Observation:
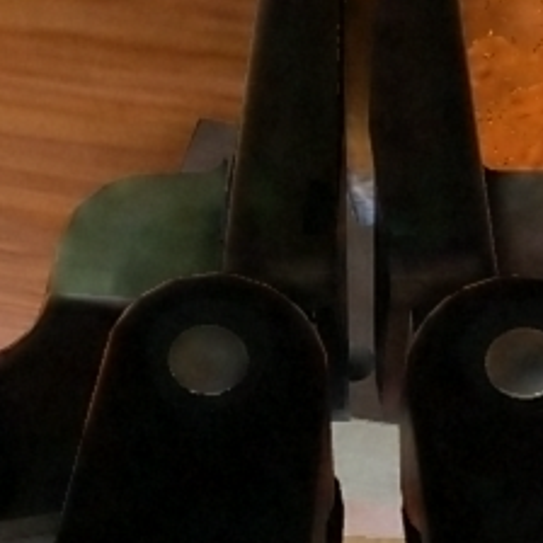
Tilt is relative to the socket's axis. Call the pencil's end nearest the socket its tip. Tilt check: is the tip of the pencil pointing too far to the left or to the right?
right

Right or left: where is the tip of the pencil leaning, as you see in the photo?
right

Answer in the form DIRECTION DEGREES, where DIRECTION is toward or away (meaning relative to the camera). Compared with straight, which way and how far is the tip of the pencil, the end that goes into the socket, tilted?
away 4.0

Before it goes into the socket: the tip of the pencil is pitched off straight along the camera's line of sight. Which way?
Away from the lens

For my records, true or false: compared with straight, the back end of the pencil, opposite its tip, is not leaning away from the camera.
True

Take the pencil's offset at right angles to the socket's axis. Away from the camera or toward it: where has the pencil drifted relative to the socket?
Away from it

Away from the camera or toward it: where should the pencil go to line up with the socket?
Toward it
